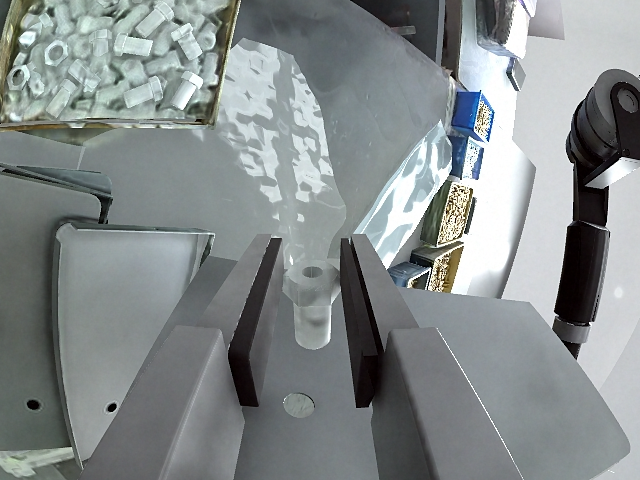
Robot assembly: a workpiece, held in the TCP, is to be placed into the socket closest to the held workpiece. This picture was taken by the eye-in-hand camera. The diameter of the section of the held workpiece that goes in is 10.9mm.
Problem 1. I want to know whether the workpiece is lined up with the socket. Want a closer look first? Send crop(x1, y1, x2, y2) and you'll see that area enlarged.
crop(240, 190, 490, 440)
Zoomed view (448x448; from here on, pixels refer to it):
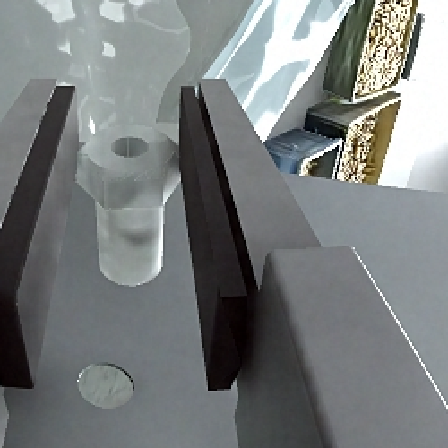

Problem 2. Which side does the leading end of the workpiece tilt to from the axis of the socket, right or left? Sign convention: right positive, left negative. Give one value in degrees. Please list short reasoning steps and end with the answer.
Leading end at x=130, y=265
20 mm back along its center line: x=129, y=174
If it were straight, that would be at x=152, y=175
The difference has a component of 22.4 px left
At about 6.44 px/mm, that's 22.4 / 6.44 = 3.5 mm
Its rear end leans asin(3.5 / 20) = 10° that way, so its leading end points right
Final answer: 10

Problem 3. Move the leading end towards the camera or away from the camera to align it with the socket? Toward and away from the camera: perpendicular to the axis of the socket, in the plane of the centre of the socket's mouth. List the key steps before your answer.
Leading end at x=130, y=265, socket at x=105, y=385
Gap along the axis ≈ 27.9 mm
Pushed straight in, it lands at x=108, y=355
Its miss has a component of 29.3 px away from the camera
Scale that way ≈ 3.82 px/mm
Offset = 29.3 / 3.82 = 7.7 mm
Final answer: towards

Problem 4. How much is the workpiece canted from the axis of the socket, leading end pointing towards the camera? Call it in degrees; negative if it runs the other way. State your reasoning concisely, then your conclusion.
If it were straight, the workpiece would be seen about 46° from end-on
It's seen about 45° from end-on
Its rear end leans 46 - 45 = 1° towards the camera, so its leading end points away from the camera
Final answer: -1

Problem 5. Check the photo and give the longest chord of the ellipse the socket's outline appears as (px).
57 px

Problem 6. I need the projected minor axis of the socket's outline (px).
45 px

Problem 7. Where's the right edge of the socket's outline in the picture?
x=133, y=391

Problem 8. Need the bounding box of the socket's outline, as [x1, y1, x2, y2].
[77, 362, 133, 408]

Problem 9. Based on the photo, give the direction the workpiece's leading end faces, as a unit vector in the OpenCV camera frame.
[-0.01, 0.90, 0.44]
